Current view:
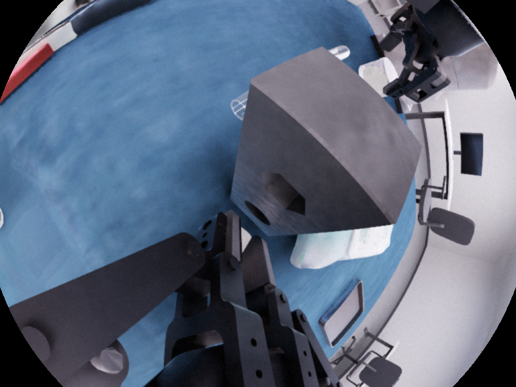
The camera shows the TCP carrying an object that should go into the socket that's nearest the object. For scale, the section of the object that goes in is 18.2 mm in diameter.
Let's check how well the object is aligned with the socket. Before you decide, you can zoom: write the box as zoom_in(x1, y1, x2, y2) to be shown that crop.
zoom_in(200, 170, 300, 270)
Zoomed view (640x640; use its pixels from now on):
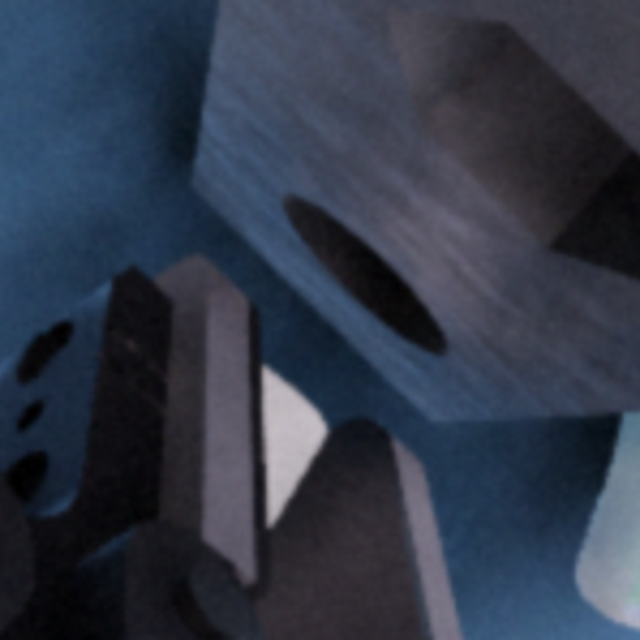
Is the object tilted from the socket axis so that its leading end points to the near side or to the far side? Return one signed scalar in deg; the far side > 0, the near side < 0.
6.2
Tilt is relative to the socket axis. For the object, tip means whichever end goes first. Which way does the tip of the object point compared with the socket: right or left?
Left
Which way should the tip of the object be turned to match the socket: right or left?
Right
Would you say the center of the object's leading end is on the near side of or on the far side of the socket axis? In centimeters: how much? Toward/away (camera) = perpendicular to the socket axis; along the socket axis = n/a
Far side, 0.4 cm
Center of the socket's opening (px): [363, 276]
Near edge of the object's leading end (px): [272, 369]
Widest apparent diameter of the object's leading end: 169 px
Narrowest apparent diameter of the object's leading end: 32 px
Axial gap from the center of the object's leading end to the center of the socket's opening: 1.3 cm
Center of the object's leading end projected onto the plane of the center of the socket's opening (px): [357, 283]
